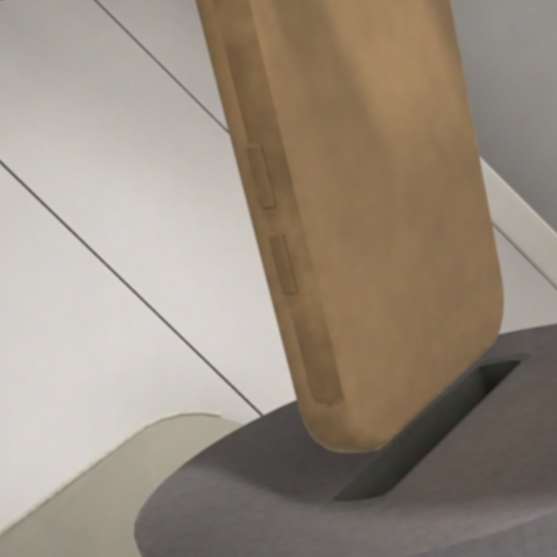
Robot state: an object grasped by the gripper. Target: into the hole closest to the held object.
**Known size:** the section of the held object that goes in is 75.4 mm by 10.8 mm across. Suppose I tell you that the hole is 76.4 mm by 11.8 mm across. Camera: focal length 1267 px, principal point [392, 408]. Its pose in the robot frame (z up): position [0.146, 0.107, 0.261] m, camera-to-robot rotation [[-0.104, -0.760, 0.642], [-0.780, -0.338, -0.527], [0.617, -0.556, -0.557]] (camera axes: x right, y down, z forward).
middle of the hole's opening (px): [437, 422]
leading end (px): [424, 395]
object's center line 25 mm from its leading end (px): [398, 278]
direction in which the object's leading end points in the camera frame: [0.21, 0.92, 0.34]
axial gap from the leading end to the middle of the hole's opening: 0.82 cm
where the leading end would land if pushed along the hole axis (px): [435, 432]

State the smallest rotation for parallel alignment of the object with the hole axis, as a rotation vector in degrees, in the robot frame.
[-4, 4, -2]

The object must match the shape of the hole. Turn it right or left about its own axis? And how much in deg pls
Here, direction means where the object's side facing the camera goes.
2° right

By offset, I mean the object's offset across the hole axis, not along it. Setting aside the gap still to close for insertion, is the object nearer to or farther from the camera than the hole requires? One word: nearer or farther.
nearer

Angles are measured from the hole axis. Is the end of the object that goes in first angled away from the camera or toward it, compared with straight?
away

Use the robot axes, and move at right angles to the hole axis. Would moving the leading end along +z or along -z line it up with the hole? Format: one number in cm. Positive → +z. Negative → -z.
-0.18
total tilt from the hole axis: 6°
